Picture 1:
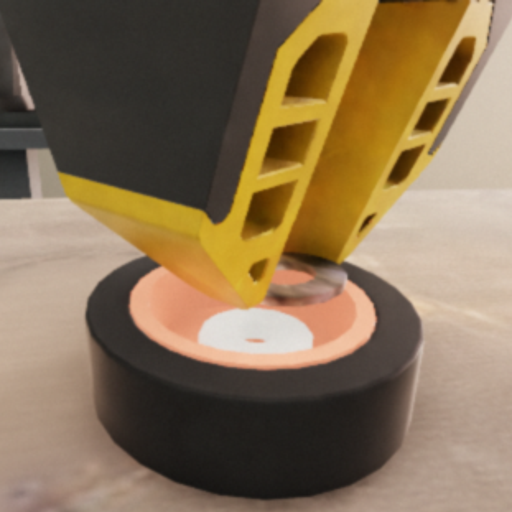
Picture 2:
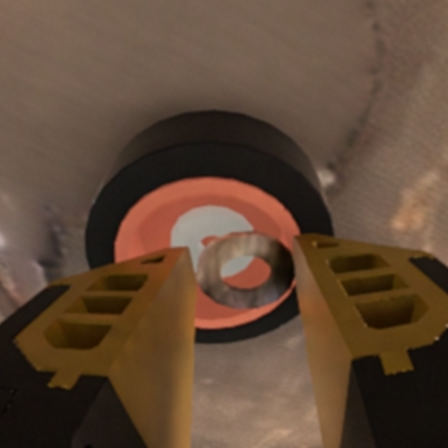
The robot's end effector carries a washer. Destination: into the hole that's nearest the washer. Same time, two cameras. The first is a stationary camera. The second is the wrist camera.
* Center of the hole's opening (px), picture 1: (251, 297)
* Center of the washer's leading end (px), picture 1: (285, 281)
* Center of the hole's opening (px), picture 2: (209, 264)
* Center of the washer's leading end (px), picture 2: (245, 270)
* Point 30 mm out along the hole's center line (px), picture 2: (205, 354)
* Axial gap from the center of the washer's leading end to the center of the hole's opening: 1.4 mm
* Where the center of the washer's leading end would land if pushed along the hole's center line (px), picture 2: (245, 266)
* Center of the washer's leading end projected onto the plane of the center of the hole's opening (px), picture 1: (285, 286)

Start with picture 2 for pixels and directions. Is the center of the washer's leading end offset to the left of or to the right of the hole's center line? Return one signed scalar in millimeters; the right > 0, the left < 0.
+9.6

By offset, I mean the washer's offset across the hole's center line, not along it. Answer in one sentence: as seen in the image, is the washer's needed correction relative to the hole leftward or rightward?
Its needed correction is leftward.

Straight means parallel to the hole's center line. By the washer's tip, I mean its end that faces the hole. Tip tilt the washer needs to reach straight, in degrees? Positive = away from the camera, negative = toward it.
-2°

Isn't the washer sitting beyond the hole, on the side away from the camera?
Yes

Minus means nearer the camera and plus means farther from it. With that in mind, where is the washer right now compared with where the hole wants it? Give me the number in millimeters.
+0.7 mm

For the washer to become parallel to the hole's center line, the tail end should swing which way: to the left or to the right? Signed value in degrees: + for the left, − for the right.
-1

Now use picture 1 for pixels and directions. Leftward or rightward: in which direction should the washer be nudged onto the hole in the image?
Leftward
